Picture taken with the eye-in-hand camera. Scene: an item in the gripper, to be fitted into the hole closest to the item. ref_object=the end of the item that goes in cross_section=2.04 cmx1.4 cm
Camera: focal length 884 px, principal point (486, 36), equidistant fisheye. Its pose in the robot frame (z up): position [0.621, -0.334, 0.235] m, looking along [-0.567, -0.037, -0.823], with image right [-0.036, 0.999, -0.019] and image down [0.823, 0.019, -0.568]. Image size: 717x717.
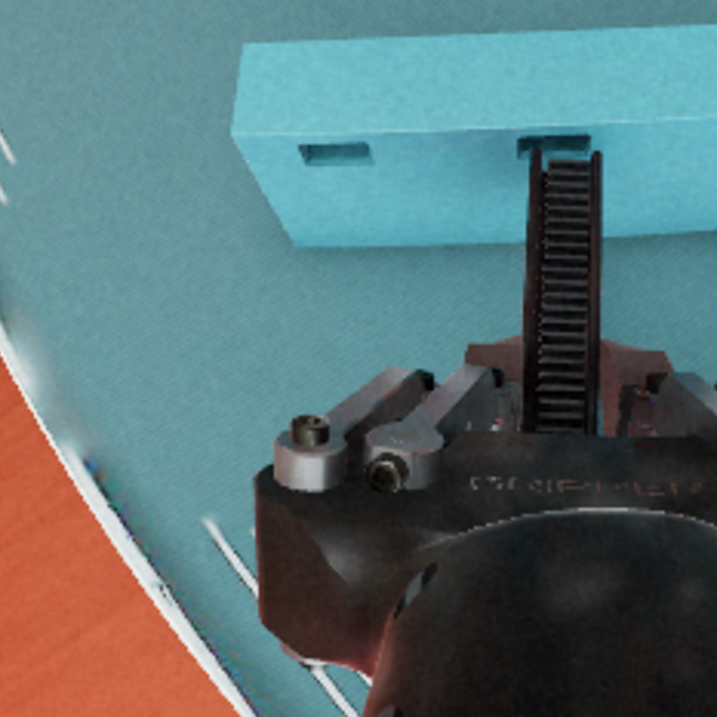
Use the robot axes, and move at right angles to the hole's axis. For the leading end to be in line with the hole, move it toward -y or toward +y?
-y
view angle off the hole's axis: 62.8 deg
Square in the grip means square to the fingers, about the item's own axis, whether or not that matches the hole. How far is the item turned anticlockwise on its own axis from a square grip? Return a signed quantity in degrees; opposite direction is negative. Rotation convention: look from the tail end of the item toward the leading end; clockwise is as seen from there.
-1.0
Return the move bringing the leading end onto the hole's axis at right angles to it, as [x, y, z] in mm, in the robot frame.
[0.2, -3.0, -0.3]
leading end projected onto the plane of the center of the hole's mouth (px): (564, 146)
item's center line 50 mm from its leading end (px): (560, 325)
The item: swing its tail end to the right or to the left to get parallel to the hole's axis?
right
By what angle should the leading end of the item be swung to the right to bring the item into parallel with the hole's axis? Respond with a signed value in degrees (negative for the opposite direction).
-5.7
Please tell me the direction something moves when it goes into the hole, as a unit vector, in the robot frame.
[-1.00, -0.07, 0.00]
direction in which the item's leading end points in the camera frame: [0.07, -0.83, 0.56]
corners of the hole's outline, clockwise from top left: (517, 136), (592, 133), (588, 156), (517, 160)
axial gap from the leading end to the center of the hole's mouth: 4.0 mm
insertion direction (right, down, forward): [-0.03, -0.82, 0.57]
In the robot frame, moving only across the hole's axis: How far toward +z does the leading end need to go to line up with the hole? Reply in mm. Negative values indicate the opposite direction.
-0.3
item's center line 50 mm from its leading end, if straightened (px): (578, 324)
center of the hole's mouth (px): (553, 147)
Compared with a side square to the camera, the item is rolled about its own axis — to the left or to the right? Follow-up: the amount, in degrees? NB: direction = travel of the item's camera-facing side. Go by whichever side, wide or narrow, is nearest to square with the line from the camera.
right, 3.8 deg
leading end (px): (565, 158)
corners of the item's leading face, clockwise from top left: (531, 145), (603, 149), (597, 170), (529, 166)
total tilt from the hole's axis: 5.7 deg
